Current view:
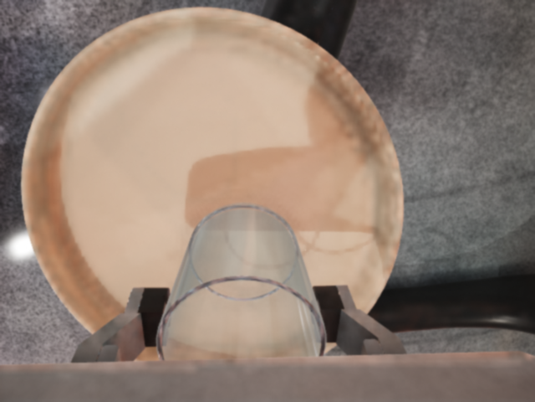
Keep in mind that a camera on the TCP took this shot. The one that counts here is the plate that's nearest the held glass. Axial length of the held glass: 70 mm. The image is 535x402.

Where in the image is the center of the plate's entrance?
[217, 216]
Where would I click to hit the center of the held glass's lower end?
[243, 250]
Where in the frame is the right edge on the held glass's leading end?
[296, 255]
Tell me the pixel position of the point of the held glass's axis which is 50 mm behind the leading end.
[242, 312]
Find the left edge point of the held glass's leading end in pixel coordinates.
[190, 245]
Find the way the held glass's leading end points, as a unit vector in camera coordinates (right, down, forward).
[-0.04, -0.40, 0.92]
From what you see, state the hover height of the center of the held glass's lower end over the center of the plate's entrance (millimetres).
5.1 mm
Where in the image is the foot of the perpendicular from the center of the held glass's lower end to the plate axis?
[216, 219]
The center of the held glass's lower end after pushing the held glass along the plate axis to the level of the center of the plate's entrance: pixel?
[243, 247]
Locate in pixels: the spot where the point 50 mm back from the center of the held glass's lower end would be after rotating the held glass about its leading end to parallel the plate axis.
[243, 294]
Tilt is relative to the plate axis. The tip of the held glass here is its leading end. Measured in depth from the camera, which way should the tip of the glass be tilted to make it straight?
Away from the camera
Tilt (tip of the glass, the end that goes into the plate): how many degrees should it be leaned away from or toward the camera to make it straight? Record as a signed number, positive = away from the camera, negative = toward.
10°
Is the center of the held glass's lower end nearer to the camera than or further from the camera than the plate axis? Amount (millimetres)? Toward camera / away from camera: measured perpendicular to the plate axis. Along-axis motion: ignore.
Further, 15.1 mm
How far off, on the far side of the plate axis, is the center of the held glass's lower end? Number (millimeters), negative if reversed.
15.1
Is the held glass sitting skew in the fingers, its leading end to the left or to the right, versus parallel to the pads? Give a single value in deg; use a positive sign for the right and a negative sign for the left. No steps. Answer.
2
